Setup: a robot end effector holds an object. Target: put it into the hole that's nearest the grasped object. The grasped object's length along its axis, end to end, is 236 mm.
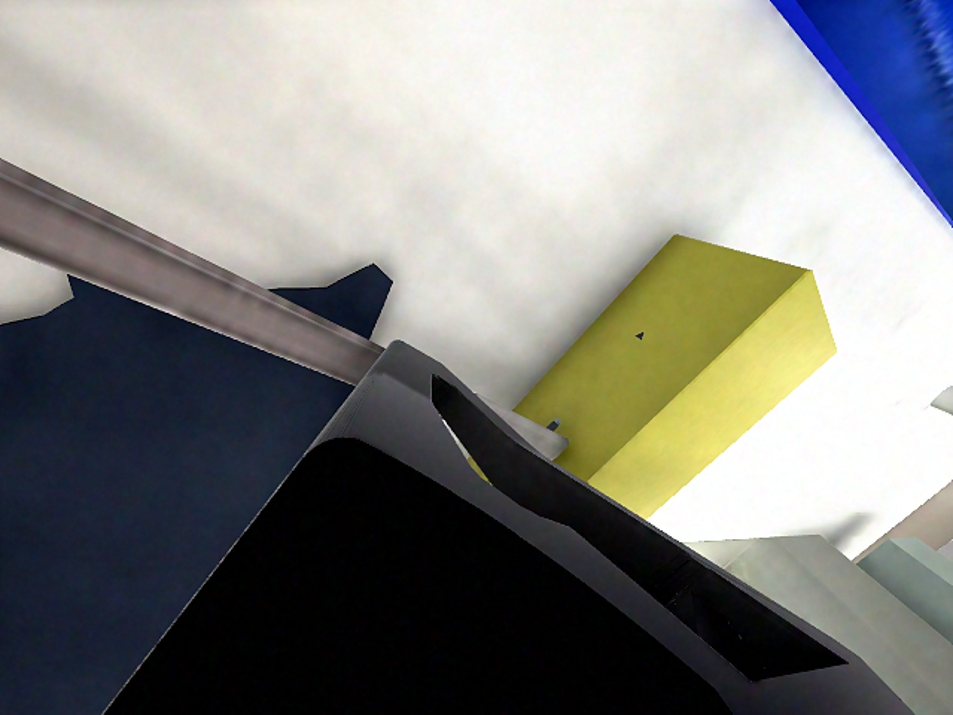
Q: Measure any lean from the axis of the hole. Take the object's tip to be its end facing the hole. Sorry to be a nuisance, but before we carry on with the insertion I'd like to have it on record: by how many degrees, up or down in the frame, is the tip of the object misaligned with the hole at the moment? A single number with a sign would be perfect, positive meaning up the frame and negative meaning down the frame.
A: +2°
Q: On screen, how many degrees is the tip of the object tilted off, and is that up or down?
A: 2°, up
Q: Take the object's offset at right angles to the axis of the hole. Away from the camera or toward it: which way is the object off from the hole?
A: toward
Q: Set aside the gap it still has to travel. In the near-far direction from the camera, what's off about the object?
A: It's too near the camera.
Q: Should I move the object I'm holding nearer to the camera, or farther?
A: I should move it farther.
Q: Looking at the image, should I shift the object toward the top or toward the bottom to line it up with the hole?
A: Shift it toward the top of the image.
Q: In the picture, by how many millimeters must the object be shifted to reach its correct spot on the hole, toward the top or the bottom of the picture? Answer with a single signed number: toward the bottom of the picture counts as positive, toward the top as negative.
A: -4.0 mm
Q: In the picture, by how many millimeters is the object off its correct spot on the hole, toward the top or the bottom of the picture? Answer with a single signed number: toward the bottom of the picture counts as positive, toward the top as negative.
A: +4.0 mm
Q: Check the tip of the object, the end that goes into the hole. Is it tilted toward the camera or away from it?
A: Away from it
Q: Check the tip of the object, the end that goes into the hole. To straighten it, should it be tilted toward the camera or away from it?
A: Toward the camera
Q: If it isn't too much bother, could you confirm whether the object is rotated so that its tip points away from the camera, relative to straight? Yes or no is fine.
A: Yes
